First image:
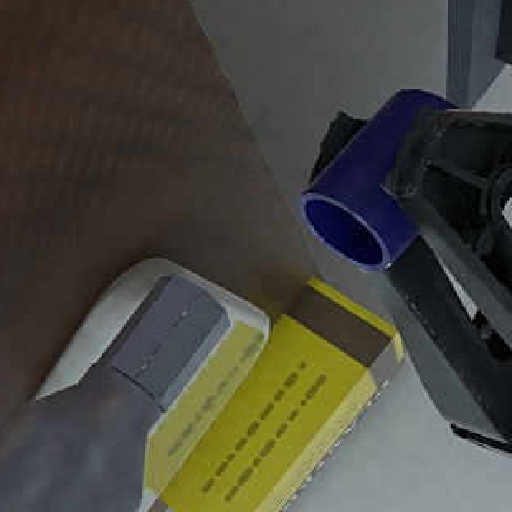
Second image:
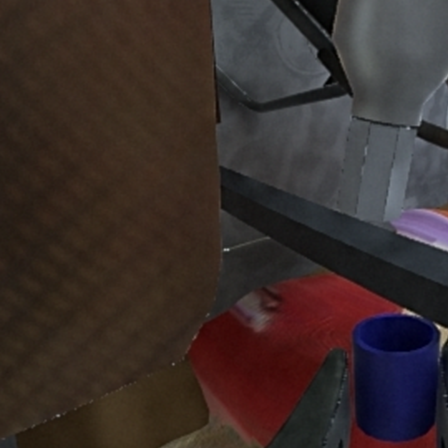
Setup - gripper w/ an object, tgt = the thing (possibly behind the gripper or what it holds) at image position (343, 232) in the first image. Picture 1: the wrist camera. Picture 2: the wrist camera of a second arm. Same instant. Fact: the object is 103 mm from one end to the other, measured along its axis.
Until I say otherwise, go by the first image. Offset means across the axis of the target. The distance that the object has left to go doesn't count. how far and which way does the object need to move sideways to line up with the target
10.1 mm right
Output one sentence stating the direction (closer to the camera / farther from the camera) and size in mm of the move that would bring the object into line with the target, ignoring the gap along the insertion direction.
Move it 2.0 mm closer to the camera.
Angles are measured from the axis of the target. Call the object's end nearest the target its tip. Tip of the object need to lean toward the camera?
Yes
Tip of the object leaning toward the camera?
No
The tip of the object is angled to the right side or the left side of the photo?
It is angled to the left side.
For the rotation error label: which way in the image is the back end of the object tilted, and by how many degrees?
Right, 6°
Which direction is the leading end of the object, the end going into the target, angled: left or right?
left
